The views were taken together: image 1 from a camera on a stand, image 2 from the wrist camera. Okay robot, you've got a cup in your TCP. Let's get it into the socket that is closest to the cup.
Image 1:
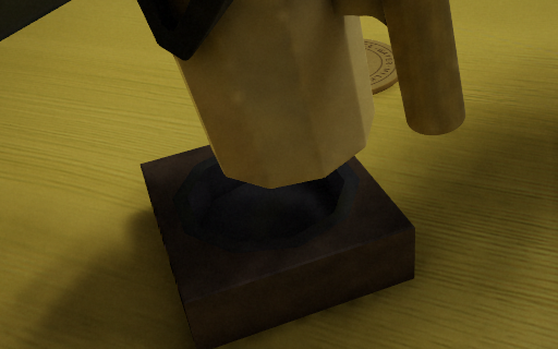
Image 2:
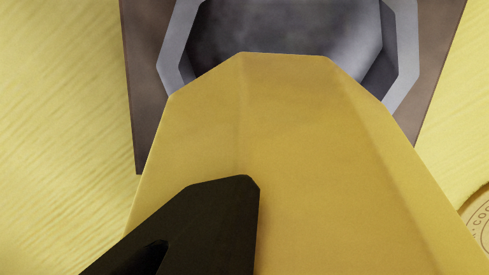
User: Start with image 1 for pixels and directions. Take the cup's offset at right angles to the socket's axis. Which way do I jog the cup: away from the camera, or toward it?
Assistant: away
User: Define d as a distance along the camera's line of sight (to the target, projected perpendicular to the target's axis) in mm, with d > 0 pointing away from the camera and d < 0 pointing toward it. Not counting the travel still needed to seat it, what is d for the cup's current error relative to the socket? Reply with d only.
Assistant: -4.2
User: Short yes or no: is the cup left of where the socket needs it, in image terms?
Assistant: No
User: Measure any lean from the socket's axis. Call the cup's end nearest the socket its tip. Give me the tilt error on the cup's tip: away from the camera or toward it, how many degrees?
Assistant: Away from the camera, 4°
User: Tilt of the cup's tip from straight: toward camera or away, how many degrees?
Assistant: Away, 4°
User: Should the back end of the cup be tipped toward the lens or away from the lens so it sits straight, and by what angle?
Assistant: Away from the lens, 4°
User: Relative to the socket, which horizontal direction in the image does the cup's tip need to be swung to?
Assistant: Left
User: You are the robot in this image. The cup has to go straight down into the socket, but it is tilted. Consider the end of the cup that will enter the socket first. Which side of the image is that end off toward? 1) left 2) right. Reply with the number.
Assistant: 2
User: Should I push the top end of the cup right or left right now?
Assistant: Right
